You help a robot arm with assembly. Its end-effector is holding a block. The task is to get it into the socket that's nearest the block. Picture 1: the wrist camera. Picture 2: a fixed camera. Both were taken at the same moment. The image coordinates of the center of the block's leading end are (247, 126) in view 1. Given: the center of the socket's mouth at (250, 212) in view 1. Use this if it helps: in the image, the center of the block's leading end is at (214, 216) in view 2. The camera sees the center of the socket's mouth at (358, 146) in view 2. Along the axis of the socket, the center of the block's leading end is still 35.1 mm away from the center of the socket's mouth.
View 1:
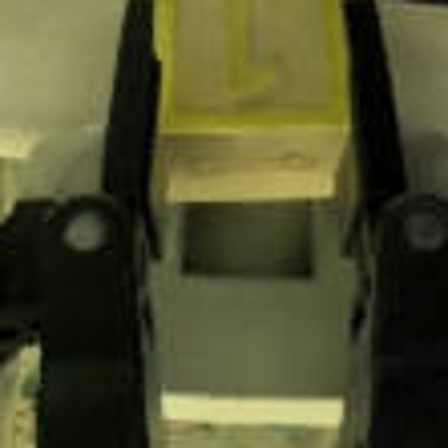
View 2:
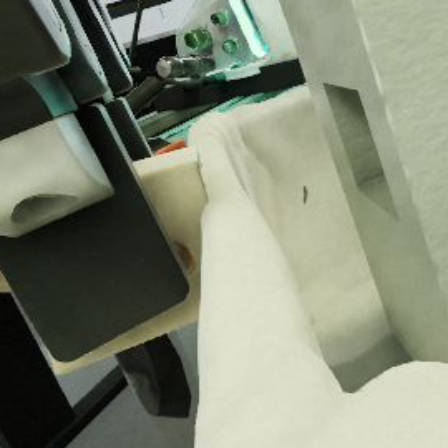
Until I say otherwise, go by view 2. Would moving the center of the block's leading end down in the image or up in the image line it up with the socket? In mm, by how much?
Up, 2 mm
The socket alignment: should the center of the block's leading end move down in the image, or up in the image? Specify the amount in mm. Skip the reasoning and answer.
Up, 2 mm
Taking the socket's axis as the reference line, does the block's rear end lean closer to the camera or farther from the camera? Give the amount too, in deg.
Closer, 2 degrees
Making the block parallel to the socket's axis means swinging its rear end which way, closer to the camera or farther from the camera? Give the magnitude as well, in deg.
Farther, 2 degrees
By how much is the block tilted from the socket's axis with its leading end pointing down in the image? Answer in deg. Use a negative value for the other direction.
+5
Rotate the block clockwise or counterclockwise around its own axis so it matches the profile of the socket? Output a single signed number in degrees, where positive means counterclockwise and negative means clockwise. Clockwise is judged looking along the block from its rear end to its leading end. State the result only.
-4
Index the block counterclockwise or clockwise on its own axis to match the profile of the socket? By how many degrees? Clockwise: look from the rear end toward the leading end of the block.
Clockwise, 4 degrees
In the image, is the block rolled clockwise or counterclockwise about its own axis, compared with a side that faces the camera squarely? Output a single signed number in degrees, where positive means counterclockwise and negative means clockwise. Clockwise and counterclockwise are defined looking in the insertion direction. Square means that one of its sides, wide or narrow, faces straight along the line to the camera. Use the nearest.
-13
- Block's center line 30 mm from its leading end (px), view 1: (251, 42)
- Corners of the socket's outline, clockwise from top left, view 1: (185, 147), (320, 152), (322, 280), (173, 274)
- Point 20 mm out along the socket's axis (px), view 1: (254, 172)
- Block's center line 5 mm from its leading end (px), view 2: (190, 224)
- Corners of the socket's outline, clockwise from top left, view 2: (322, 82), (358, 90), (400, 223), (358, 189)
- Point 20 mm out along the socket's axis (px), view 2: (278, 179)
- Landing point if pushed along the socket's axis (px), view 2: (362, 155)
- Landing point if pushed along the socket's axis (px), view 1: (242, 204)
